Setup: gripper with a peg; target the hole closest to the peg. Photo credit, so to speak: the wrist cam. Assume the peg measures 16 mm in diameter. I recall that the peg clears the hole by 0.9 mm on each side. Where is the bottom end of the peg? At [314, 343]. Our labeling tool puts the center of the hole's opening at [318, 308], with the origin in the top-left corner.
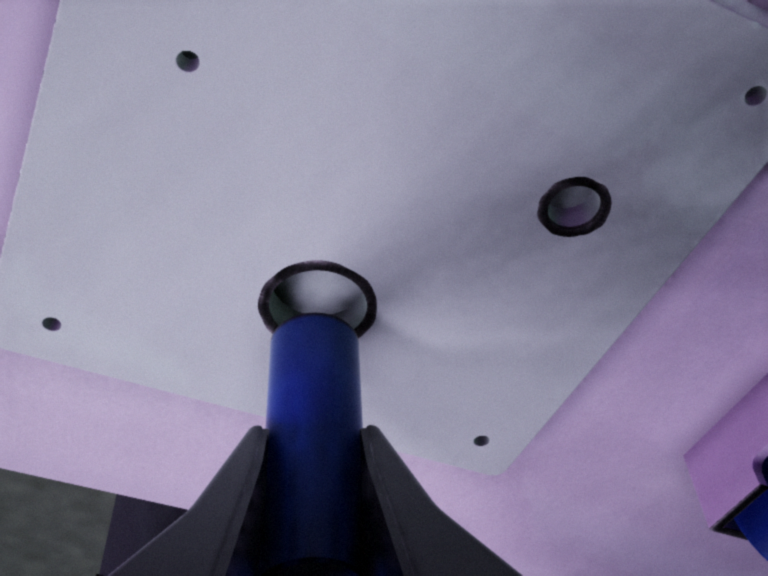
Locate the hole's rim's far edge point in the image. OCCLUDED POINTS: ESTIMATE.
[317, 343]
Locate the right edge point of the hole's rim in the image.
[367, 309]
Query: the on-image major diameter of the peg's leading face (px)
88 px
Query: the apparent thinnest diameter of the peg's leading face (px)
63 px
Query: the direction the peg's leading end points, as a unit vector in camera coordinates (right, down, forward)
[-0.05, -0.65, 0.76]
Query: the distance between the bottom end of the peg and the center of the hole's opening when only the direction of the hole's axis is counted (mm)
6.3 mm
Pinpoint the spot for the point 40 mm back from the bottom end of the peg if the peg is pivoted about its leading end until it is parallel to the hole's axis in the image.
[309, 533]
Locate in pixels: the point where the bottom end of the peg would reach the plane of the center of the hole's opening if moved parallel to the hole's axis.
[315, 319]
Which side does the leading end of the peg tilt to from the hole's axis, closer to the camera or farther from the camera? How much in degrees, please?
0 degrees
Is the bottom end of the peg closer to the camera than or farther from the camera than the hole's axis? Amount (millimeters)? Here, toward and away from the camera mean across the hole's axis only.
Farther, 2.9 mm
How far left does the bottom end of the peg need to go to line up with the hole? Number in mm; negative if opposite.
-0.5
